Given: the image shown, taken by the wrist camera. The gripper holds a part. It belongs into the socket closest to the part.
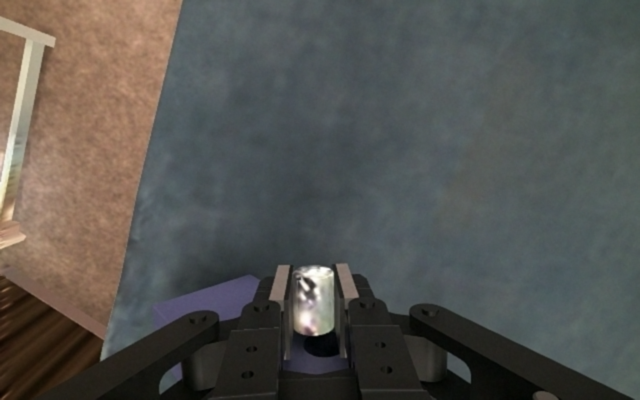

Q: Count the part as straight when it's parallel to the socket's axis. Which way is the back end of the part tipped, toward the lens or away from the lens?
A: Away from the lens

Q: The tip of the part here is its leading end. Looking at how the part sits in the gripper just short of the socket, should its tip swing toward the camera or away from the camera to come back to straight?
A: Its tip should swing 3.9° away from the camera.

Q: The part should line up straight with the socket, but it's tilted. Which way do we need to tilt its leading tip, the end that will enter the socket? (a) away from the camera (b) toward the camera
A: a

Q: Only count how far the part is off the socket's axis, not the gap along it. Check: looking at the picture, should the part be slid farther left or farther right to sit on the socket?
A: Farther right

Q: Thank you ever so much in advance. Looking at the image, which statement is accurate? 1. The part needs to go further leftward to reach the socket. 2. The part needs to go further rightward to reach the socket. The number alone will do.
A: 2

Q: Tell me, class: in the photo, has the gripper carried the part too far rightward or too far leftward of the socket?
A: It has carried it too far leftward.
